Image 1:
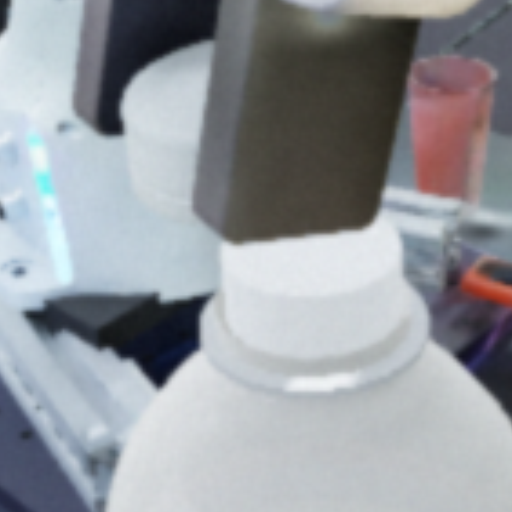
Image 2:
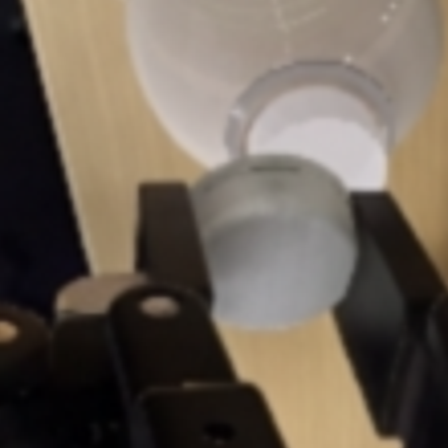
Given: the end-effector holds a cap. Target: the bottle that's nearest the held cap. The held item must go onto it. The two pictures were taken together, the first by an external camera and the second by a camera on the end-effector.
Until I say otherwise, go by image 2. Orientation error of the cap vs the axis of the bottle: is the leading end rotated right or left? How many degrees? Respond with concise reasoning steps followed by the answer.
Leading end at (264, 221)
10 mm back along its center line: (270, 267)
If it were straight, that would be at (269, 263)
The difference has a component of 0.0 px right
At about 6.72 px/mm, that's 0.0 / 6.72 = 0.0 mm
Its tail end leans asin(0.0 / 10) = 0° that way
Answer: 0°
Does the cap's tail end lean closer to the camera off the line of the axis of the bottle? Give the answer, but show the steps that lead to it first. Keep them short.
Leading end at (264, 221)
10 mm back along its center line: (270, 267)
If it were straight, that would be at (269, 263)
The difference has a component of 4.7 px farther from the camera
At about 5.03 px/mm, that's 4.7 / 5.03 = 0.9 mm
Its tail end leans asin(0.9 / 10) = 5° that way, so its leading end points closer to the camera
Answer: no
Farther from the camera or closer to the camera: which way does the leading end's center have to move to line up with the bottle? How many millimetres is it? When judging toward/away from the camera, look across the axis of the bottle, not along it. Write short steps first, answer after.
Image 2: leading end at (264, 221), bottle at (319, 176)
Image 1: leading end at (244, 164), bottle at (310, 245)
Let g be the gap along the axis, d the offset away from image 2's camera, and s the offset to the right in image 2
s ≈ -9.9 mm
In image 2 it looks 5.0 mm out along the axis: 0.61 g + 0.79 d + 0.04 s = 5.0
In image 1 it looks 10.3 mm out along the axis: 0.86 g - 0.39 d - 0.33 s = 10.3
Solving: g = 8.4 mm, d = 0.4 mm
Answer: closer, 0.4 mm
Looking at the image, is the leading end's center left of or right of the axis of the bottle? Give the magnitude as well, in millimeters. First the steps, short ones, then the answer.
Leading end at (264, 221), bottle at (319, 176)
Gap along the axis ≈ 8.3 mm
Pushed straight on, it lands at (259, 188)
Its miss has a component of 61.4 px left
Scale that way ≈ 6.19 px/mm
Offset = 61.4 / 6.19 = 9.9 mm
Answer: left, 9.9 mm
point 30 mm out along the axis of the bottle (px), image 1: (299, 10)
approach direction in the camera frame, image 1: [0.06, 0.87, 0.49]
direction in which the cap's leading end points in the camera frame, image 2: [-0.01, -0.66, 0.75]
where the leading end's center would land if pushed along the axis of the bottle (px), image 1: (248, 223)
